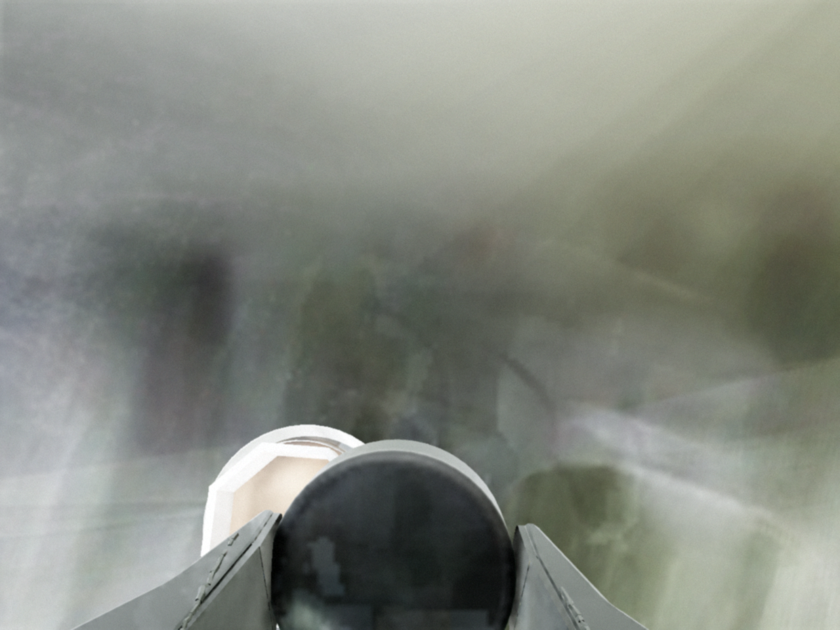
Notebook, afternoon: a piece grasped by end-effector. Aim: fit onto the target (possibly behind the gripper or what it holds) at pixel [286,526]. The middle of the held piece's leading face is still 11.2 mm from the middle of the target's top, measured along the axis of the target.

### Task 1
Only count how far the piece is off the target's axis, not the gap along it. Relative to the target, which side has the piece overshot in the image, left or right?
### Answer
Right
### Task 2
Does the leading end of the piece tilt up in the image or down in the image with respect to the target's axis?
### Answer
Up
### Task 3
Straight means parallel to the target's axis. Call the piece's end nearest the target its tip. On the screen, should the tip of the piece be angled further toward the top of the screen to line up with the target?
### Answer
No
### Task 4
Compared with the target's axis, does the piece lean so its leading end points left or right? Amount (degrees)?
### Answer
Right, 1 deg
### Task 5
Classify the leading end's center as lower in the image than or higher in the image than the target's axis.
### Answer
Lower
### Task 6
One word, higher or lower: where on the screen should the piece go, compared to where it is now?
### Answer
higher
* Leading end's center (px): [396, 551]
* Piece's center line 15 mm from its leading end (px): [392, 571]
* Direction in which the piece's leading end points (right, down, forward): [0.01, 0.05, 1.00]
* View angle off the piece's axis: 11 deg
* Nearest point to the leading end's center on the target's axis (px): [277, 527]
